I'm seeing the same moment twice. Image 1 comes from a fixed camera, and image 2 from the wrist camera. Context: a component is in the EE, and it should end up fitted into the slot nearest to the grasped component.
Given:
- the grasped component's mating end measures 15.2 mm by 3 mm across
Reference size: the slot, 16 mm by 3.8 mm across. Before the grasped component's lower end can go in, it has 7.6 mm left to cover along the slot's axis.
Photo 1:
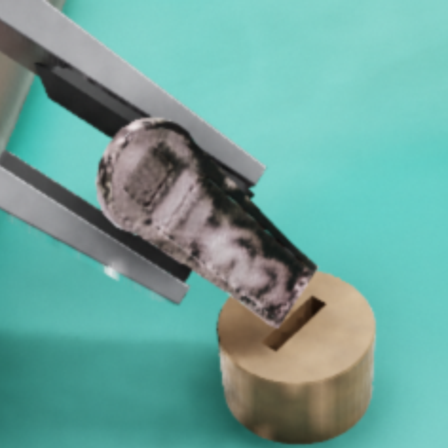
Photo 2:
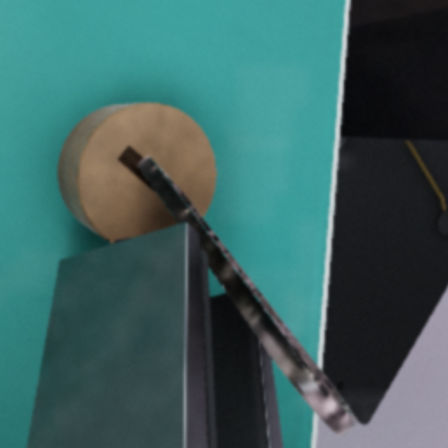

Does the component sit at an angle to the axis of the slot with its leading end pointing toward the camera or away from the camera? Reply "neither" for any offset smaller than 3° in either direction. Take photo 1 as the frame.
Away

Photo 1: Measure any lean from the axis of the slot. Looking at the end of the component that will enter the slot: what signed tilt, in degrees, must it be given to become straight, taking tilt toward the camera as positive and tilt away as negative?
10°

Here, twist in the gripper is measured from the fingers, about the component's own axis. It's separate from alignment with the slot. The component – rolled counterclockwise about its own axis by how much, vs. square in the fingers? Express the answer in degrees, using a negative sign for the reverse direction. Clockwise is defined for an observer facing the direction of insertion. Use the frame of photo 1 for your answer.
-1

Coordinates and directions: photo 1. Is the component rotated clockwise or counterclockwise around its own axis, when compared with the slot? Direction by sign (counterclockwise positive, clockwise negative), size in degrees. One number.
-3

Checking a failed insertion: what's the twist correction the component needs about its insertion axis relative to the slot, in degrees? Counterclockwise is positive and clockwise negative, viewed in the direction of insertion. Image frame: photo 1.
3°

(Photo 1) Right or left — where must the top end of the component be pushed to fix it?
It must be pushed to the right.
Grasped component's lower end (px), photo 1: (294, 296)
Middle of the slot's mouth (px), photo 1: (294, 323)
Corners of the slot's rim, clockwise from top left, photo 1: (260, 342), (311, 295), (327, 303), (276, 351)
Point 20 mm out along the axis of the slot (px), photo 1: (291, 253)
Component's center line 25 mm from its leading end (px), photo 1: (220, 235)
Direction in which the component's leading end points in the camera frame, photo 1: [0.70, 0.43, 0.57]
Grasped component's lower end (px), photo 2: (161, 179)
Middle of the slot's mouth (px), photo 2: (150, 176)
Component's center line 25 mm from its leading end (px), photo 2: (225, 265)
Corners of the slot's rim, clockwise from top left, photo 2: (128, 144), (183, 193), (172, 207), (117, 159)
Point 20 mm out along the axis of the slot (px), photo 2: (187, 186)
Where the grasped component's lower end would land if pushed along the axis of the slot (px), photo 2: (148, 175)
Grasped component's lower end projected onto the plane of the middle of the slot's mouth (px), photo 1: (294, 321)
